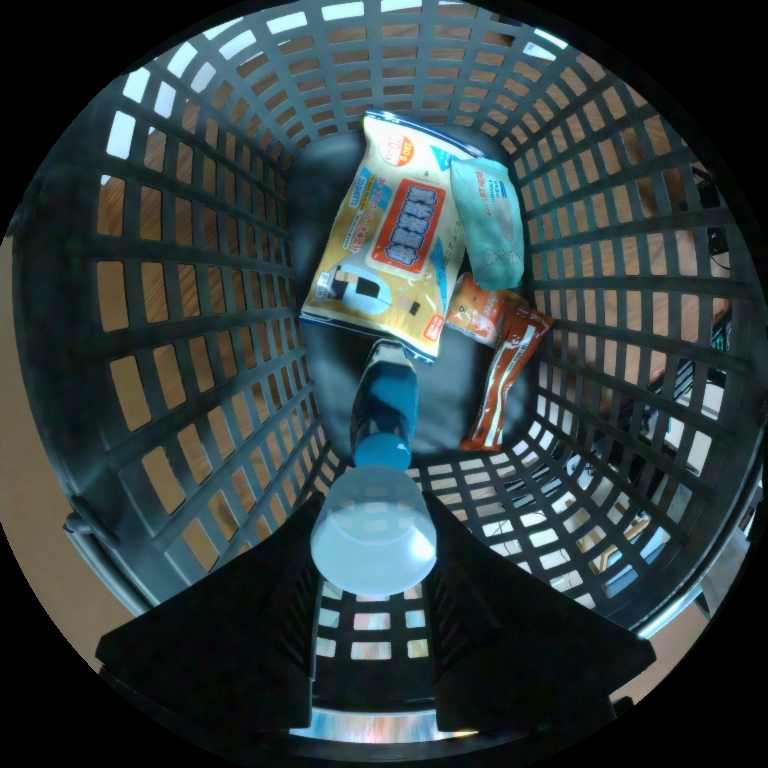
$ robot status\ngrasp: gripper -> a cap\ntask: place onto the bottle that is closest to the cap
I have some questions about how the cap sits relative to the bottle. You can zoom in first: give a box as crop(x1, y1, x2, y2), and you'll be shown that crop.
crop(260, 360, 500, 600)
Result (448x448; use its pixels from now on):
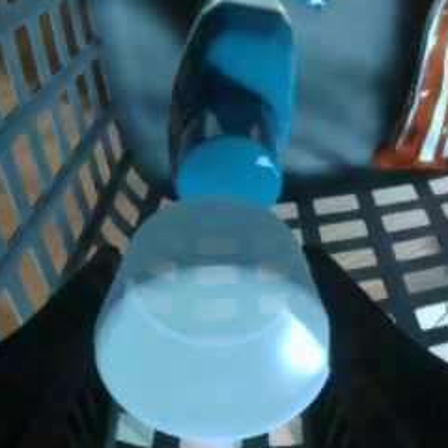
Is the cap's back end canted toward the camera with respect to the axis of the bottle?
Yes
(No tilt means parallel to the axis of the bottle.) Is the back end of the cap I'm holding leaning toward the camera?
Yes.
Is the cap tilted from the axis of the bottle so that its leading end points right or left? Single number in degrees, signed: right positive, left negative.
-1
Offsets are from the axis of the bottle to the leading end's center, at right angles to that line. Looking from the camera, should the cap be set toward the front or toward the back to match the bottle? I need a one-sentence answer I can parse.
It should be set toward the back.
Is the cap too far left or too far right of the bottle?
left
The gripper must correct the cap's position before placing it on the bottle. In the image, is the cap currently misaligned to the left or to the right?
To the left
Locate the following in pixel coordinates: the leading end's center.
(214, 276)
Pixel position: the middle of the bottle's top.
(229, 185)
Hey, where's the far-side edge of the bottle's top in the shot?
(227, 228)
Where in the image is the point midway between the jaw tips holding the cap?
(214, 282)
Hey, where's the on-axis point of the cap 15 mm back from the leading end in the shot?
(214, 320)
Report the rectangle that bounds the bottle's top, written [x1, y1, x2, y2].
[176, 138, 282, 227]
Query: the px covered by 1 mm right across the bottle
4.2
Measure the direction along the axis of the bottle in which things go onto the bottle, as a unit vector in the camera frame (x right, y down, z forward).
[0.00, -0.28, 0.96]
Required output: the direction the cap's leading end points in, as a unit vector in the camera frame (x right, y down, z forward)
[-0.02, -0.05, 1.00]
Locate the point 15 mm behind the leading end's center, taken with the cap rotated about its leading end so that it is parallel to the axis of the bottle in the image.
(212, 336)
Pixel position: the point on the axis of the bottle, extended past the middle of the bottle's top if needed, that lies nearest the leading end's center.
(227, 284)
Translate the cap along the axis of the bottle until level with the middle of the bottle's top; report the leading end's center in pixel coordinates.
(219, 178)
